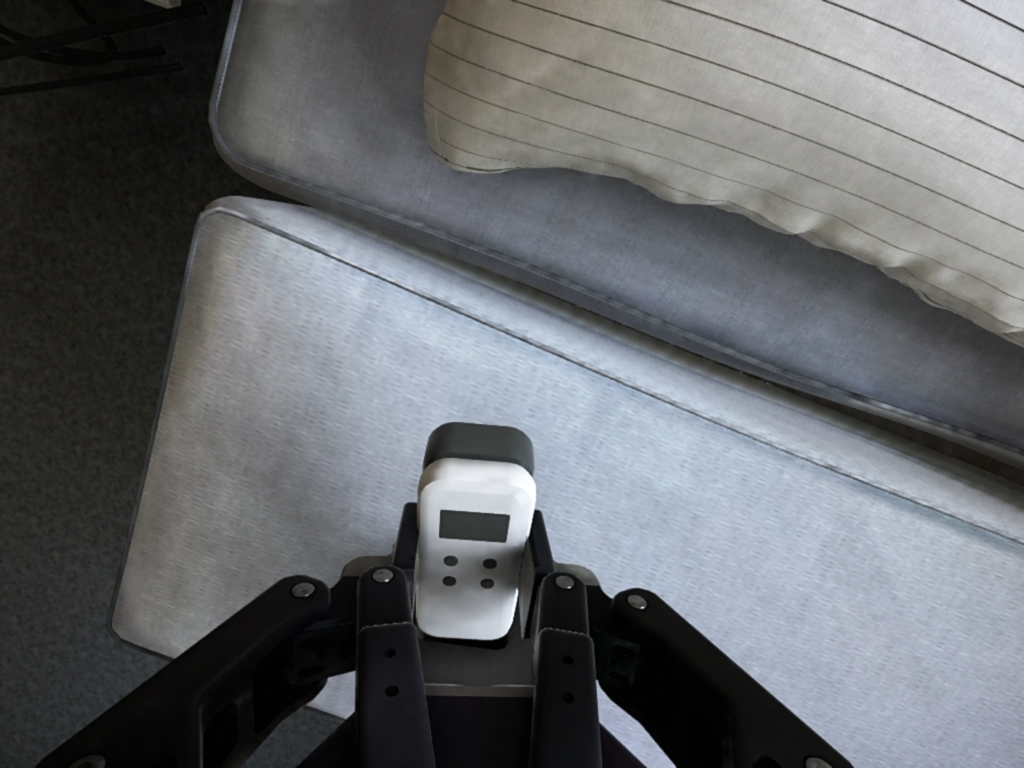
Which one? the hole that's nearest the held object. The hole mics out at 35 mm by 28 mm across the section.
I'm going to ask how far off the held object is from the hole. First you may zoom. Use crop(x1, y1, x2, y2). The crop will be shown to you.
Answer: crop(270, 358, 680, 768)
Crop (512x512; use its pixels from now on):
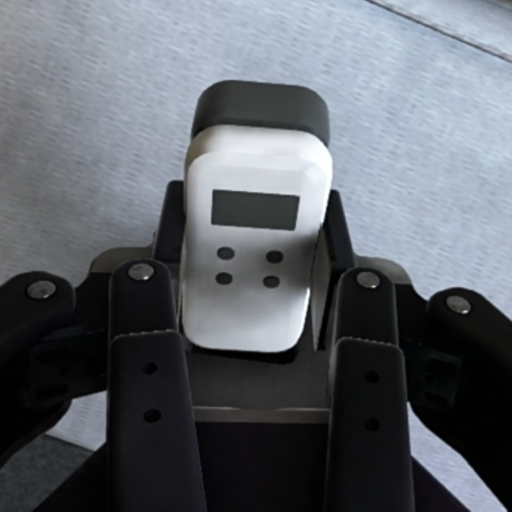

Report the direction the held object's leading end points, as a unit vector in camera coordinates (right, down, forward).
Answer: [-0.11, 0.82, 0.55]

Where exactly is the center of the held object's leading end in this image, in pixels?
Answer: (243, 312)

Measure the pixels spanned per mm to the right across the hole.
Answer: 3.2

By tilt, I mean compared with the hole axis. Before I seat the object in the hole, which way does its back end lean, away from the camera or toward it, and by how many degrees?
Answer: Toward the camera, by 6.1 degrees.

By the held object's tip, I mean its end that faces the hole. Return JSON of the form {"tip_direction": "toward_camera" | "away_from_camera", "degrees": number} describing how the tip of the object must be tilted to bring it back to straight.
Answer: {"tip_direction": "toward_camera", "degrees": 6.1}

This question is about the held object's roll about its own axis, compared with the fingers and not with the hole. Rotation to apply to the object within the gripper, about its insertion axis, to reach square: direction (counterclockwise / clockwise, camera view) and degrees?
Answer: counterclockwise, 2.6°

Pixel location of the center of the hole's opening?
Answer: (244, 318)

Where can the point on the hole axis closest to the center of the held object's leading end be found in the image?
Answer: (245, 304)

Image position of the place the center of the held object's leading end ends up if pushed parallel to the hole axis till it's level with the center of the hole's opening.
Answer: (242, 326)

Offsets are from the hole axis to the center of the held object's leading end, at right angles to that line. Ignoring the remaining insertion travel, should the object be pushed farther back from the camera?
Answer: Yes.

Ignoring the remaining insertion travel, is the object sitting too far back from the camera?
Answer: No.

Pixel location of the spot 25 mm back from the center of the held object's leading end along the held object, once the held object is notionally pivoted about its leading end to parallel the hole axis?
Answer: (249, 252)

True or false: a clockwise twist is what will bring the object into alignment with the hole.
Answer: True

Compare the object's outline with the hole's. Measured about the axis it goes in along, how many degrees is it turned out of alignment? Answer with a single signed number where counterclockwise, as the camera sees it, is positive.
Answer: +4.5 degrees

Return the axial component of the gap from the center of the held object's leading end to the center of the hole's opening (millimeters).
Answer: 6
